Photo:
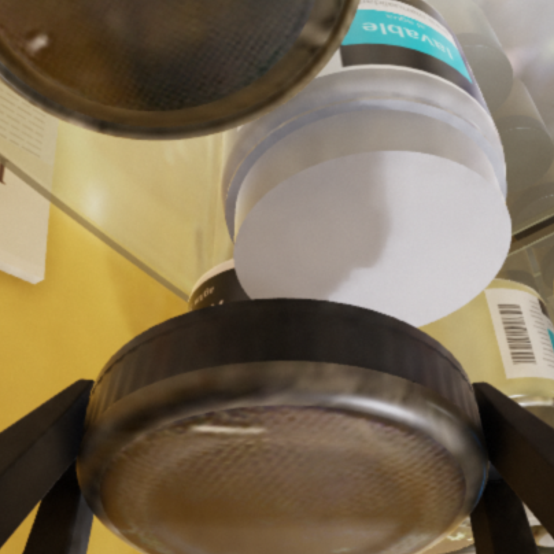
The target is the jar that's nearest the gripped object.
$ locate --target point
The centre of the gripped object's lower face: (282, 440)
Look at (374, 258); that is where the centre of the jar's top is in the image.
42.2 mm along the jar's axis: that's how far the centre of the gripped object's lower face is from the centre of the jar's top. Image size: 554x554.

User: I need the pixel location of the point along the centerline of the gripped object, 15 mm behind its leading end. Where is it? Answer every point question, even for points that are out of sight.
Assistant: (283, 513)

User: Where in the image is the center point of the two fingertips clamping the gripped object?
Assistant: (283, 411)

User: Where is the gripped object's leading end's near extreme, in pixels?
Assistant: (256, 299)

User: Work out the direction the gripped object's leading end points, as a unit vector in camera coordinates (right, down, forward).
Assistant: [-0.01, -0.54, 0.84]

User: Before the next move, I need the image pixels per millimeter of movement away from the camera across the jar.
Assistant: 3.0

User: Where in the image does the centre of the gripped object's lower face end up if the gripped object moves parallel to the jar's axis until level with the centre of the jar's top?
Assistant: (278, 259)

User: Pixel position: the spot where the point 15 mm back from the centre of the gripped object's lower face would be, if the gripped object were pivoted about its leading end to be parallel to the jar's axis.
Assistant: (284, 520)

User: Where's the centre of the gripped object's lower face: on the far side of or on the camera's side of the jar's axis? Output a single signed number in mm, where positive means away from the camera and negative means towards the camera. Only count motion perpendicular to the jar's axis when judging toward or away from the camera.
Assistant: -2

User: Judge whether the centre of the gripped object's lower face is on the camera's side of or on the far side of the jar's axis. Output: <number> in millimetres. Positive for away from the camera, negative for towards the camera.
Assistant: -2

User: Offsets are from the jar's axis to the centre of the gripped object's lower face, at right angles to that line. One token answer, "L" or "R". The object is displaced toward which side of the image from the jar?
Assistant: L

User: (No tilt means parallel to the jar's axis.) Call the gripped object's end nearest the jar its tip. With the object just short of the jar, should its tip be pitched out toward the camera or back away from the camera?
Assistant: Out toward the camera

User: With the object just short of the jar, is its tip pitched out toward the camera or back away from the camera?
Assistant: Back away from the camera
